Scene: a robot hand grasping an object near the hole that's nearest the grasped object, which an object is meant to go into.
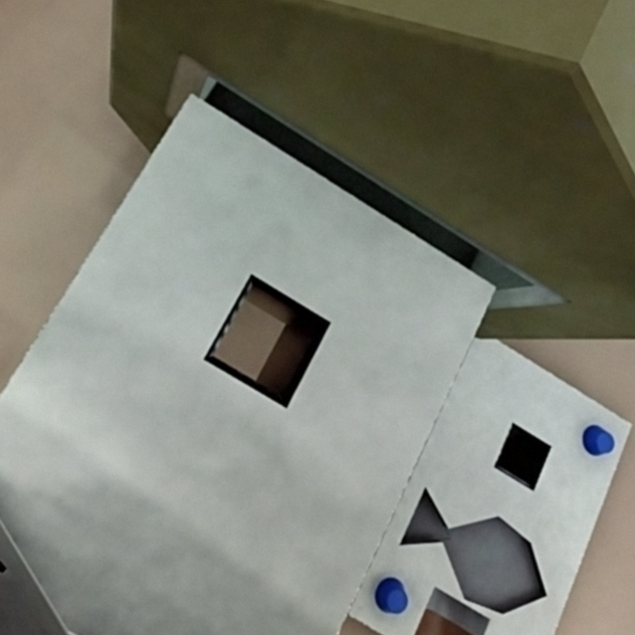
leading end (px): [326, 203]
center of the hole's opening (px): [346, 198]
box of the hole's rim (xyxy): [187, 75, 535, 295]
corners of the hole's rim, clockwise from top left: [208, 75], [535, 285], [455, 295], [187, 125]
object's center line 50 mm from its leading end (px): [198, 437]
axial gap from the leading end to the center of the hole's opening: 4.3 mm
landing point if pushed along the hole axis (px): [336, 185]
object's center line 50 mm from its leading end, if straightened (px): [196, 436]
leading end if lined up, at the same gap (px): [337, 216]
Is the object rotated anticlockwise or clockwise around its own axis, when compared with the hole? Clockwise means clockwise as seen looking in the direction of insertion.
clockwise
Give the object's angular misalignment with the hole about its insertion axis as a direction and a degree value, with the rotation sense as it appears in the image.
clockwise 1.8 deg
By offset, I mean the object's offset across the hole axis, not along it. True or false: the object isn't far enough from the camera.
True
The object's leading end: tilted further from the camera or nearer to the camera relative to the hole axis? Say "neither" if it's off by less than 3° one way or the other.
neither
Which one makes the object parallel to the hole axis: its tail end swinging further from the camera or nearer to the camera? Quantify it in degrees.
nearer, 1.2°
